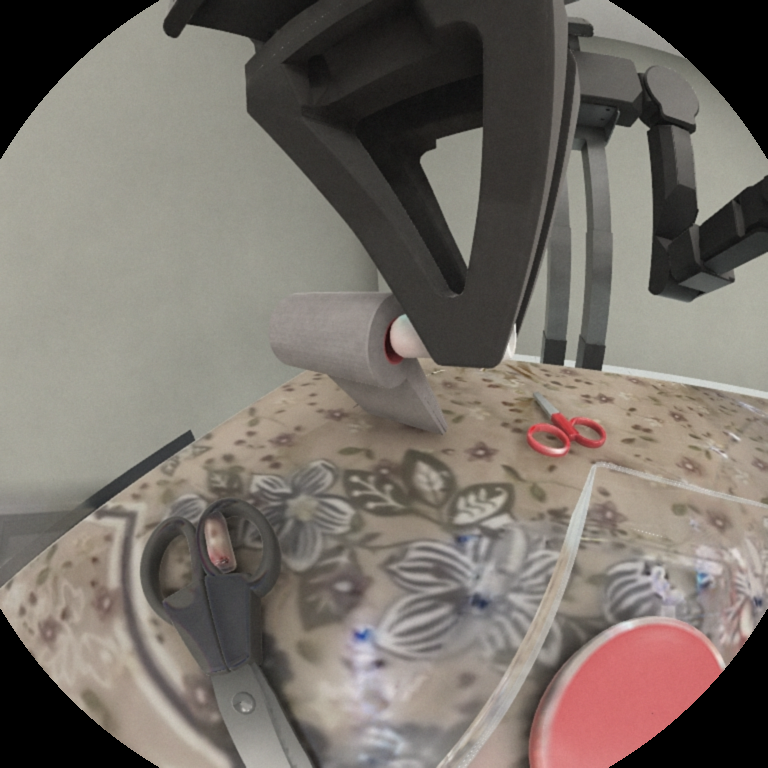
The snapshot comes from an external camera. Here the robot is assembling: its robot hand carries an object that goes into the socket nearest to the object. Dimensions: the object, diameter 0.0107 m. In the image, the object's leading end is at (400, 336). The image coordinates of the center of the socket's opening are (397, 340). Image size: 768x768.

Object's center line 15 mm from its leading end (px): (455, 335)
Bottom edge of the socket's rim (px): (394, 362)
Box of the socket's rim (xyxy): [385, 319, 408, 362]
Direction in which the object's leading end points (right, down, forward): [-0.80, -0.07, 0.59]
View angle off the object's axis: 57 degrees
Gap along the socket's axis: 0.24 cm
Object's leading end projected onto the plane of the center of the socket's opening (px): (392, 335)

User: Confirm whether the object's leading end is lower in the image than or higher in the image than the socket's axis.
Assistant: Higher

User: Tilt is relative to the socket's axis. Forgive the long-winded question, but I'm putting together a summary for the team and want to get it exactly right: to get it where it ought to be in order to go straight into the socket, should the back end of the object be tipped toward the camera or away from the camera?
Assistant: Away

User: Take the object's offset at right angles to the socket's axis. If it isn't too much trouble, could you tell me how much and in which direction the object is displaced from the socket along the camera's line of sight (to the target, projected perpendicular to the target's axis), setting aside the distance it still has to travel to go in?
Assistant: 2.7 mm toward the camera

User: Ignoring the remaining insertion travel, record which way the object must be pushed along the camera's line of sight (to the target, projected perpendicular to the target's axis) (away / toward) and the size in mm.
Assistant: Away, 2.7 mm
